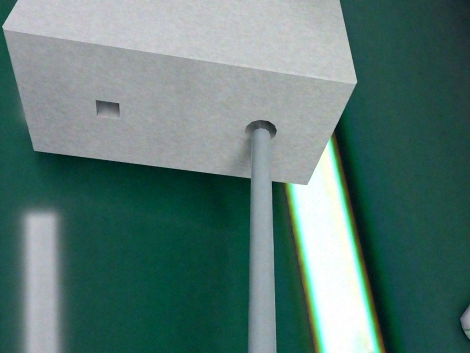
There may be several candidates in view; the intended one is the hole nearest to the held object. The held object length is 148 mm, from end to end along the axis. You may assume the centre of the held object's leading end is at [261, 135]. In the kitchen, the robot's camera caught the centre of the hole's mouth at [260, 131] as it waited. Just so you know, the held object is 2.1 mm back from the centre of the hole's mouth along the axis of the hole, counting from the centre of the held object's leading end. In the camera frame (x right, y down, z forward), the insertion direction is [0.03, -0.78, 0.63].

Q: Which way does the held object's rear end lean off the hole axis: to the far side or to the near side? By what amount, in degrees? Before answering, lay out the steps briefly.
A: If it were straight, the held object would be seen about 46° from end-on
It's seen about 38° from end-on
Its rear end leans 46 - 38 = 8° to the near side, so its leading end points to the far side
Final answer: Near side, 8°

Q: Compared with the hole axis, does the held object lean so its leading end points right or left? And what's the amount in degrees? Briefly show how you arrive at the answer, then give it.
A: Leading end at [261, 135]
50 mm back along its center line: [261, 239]
If it were straight, that would be at [262, 252]
The difference has a component of 0.9 px left
At about 3.28 px/mm, that's 0.9 / 3.28 = 0.3 mm
Its rear end leans asin(0.3 / 50) = 0° that way
Final answer: 0°

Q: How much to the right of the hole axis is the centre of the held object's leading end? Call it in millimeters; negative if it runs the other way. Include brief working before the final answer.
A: Leading end at [261, 135], hole at [260, 131]
Gap along the axis ≈ 2.1 mm
Pushed straight in, it lands at [260, 131]
Its miss has a component of 0.2 px right
Scale that way ≈ 2.62 px/mm
Offset = 0.2 / 2.62 = 0.1 mm
Final answer: +0.1

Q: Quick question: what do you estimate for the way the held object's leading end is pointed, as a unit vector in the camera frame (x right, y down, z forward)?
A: [0.04, -0.69, 0.73]

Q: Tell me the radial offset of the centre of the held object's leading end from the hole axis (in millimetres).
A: 0.1 mm
